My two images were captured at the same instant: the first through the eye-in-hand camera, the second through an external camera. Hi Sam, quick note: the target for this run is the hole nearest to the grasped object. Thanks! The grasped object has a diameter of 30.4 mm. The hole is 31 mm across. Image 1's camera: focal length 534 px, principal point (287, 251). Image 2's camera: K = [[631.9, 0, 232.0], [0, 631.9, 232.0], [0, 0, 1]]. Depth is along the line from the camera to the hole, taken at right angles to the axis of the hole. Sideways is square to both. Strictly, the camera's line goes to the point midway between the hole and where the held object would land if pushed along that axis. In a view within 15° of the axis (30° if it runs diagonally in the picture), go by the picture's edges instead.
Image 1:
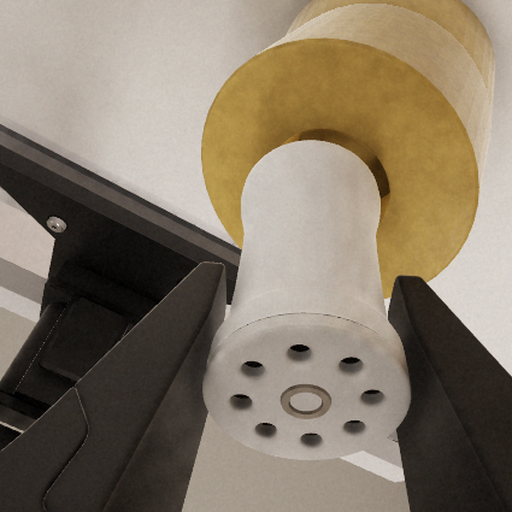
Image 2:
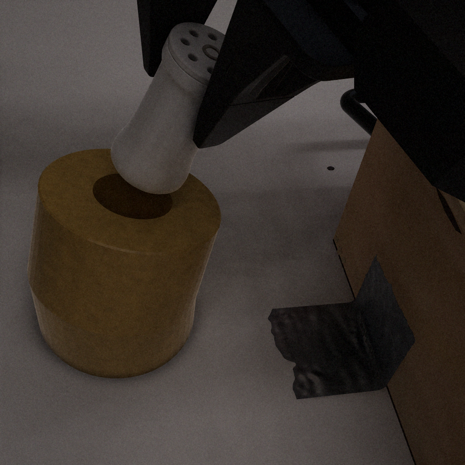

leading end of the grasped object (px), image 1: (310, 200)
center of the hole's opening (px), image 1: (327, 189)
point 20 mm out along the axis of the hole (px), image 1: (299, 230)
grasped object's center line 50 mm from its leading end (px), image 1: (306, 371)
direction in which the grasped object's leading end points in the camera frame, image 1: [0.05, -0.59, 0.81]
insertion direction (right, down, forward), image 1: [0.36, -0.54, 0.76]
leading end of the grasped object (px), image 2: (147, 164)
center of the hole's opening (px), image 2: (133, 195)
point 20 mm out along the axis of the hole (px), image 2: (143, 150)
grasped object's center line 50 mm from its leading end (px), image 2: (205, 65)
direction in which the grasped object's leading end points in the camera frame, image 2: [-0.46, 0.57, 0.68]
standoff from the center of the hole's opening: 13.1 mm
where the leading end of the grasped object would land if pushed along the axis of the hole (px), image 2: (140, 193)
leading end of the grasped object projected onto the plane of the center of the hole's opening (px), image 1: (328, 175)
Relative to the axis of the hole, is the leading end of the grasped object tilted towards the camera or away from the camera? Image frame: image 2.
away
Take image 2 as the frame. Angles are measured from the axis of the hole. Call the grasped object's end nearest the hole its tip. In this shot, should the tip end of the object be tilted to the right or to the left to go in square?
It should be tilted to the right.
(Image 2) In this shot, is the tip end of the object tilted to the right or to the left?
It's tilted to the left.
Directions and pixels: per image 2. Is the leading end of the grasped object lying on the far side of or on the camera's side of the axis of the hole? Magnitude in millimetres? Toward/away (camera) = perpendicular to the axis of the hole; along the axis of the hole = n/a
far side, 2.7 mm
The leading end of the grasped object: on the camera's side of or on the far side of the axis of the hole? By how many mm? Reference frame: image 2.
far side, 2.7 mm
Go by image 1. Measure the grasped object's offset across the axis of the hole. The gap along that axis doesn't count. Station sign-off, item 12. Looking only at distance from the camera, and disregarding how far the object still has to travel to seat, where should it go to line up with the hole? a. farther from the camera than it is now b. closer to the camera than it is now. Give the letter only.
a
